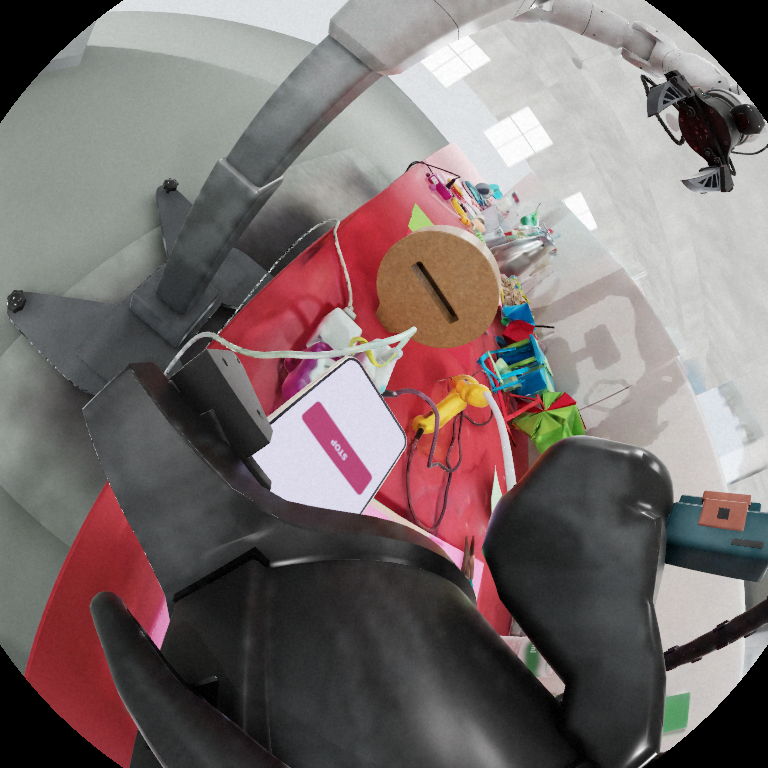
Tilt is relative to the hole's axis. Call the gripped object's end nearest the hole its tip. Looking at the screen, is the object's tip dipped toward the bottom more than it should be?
Yes
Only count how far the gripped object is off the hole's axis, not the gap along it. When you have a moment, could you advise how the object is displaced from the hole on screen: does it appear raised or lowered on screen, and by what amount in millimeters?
Lowered, 11.0 mm
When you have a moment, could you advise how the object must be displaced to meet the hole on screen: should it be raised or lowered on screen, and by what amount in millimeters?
Raised, 11.0 mm
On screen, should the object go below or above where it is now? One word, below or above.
above
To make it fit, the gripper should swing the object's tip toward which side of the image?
Left
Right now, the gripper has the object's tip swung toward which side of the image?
Right
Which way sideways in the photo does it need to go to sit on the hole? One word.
left
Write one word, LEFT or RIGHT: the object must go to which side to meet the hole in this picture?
LEFT
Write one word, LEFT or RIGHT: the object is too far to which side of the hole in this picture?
RIGHT
